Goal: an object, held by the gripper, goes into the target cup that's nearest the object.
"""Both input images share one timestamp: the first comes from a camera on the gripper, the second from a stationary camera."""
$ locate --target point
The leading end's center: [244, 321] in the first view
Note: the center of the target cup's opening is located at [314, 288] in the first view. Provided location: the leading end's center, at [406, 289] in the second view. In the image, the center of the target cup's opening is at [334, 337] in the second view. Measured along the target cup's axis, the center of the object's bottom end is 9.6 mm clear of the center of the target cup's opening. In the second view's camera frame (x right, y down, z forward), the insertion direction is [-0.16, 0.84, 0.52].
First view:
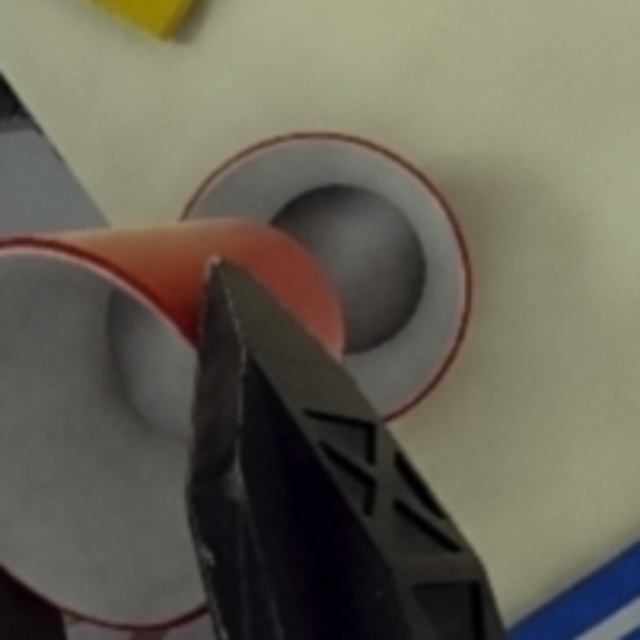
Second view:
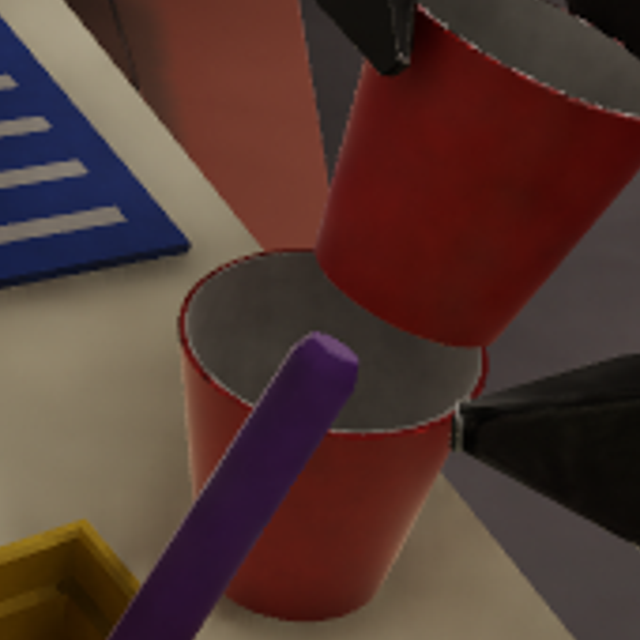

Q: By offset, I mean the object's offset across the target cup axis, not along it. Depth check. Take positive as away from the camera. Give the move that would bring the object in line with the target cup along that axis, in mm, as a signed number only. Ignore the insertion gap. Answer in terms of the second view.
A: -4.5
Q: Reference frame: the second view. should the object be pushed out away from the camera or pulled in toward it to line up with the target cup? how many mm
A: pulled in toward the camera, 4.5 mm
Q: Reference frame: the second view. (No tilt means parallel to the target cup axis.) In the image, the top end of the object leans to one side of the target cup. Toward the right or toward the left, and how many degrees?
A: Toward the right, 15°
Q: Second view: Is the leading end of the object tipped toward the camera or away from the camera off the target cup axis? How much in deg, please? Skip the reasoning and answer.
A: toward, 12°
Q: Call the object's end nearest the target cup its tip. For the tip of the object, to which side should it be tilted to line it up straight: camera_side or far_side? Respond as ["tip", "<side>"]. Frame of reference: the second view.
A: ["tip", "far_side"]
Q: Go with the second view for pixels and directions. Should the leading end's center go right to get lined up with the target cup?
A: no
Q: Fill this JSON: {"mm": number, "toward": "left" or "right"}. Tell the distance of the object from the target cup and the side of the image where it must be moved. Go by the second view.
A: {"mm": 10.5, "toward": "left"}
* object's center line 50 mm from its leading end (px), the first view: [60, 451]
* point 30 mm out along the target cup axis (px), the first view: [284, 310]
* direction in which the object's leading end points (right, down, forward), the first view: [0.47, -0.31, 0.83]
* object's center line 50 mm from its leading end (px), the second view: [538, 36]
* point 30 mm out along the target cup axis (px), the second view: [363, 191]
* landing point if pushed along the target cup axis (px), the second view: [396, 334]
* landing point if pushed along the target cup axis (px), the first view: [256, 313]
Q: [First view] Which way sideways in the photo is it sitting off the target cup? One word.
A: left
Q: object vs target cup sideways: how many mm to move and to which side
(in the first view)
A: 10.3 mm, right
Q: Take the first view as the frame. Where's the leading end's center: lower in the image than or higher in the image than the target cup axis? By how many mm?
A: lower, 4.8 mm
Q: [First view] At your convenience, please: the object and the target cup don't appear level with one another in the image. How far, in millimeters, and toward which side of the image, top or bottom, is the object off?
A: Toward the bottom, 4.8 mm
